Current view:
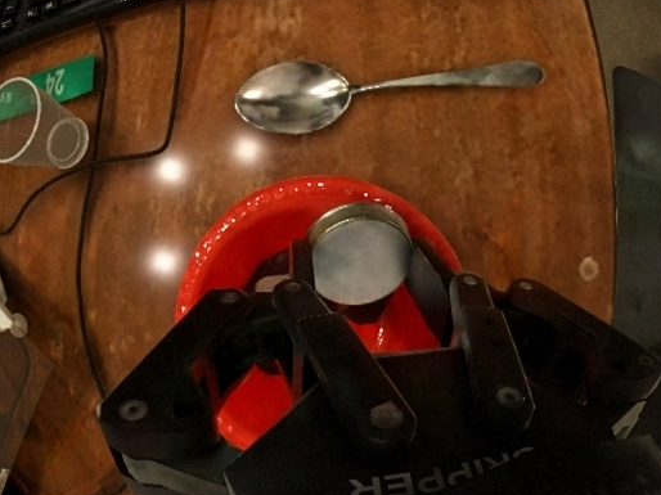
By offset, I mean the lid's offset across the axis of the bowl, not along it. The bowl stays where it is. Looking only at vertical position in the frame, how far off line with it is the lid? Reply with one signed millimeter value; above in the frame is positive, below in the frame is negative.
+39.7 mm
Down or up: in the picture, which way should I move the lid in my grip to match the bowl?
down
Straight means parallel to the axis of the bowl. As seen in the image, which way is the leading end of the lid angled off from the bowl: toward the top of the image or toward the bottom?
top
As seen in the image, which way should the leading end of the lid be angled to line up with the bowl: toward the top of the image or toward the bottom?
bottom
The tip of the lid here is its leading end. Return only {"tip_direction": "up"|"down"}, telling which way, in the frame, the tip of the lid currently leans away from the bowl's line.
{"tip_direction": "up"}
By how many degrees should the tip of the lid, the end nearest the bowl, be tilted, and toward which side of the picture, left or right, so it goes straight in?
7° to the right
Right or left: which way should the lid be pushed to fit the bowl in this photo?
It should be pushed to the left.
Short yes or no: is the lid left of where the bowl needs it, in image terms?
No
